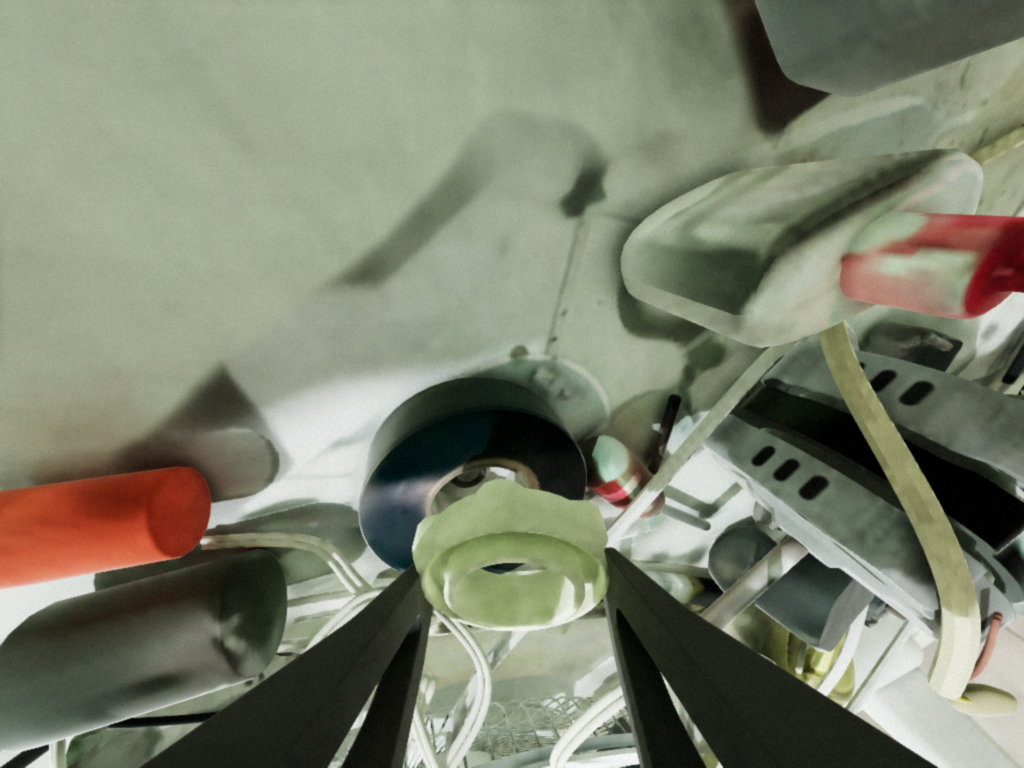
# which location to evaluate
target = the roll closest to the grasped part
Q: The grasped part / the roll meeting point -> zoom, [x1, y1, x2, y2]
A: [280, 300, 730, 750]
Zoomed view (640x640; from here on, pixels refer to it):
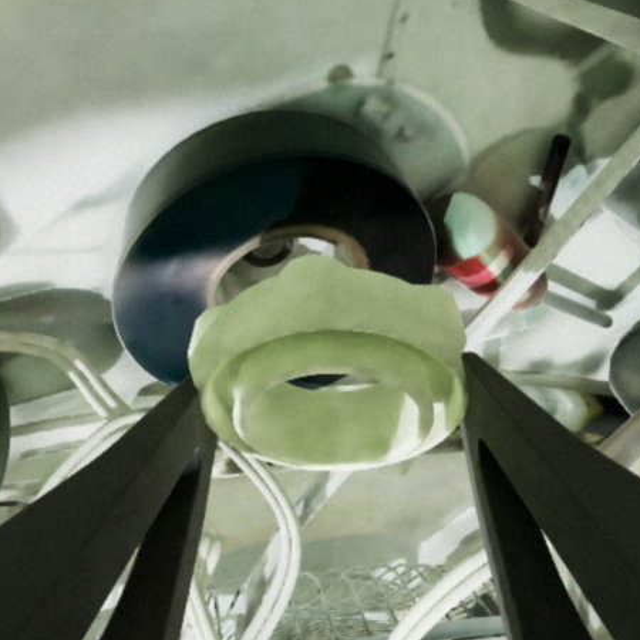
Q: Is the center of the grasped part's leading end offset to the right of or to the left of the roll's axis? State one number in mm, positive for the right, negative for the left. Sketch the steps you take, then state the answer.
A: Leading end at (333, 348), roll at (287, 295)
Gap along the axis ≈ 20.3 mm
Pushed straight on, it lands at (311, 276)
Its miss has a component of 28.4 px to the right
Scale that way ≈ 4.28 px/mm
Offset = 28.4 / 4.28 = 6.6 mm
Answer: +6.6
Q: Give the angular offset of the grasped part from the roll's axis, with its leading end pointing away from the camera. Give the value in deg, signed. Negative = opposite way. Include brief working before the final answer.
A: If it were straight, the grasped part would be seen about 53° from end-on
It's seen about 57° from end-on
Its back end leans 57 - 53 = 4° further from the camera, so its leading end points nearer to the camera
Answer: -4
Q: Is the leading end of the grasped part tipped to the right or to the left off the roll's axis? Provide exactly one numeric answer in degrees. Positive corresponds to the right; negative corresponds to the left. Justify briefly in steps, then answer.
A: Leading end at (333, 348)
10 mm back along its center line: (333, 399)
If it were straight, that would be at (346, 394)
The difference has a component of 14.2 px to the left
At about 5.51 px/mm, that's 14.2 / 5.51 = 2.6 mm
Its back end leans asin(2.6 / 10) = 15° that way, so its leading end points to the right
Answer: +15
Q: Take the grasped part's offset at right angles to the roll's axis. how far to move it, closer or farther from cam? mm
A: farther, 3.4 mm
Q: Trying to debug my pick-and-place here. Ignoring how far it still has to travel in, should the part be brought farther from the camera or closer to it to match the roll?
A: Farther
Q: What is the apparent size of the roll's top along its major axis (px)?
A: 336 px
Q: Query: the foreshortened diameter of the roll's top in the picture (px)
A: 238 px
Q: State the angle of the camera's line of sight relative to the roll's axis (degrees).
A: 47 deg
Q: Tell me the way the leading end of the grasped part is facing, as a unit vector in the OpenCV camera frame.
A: [0.00, -0.53, 0.85]
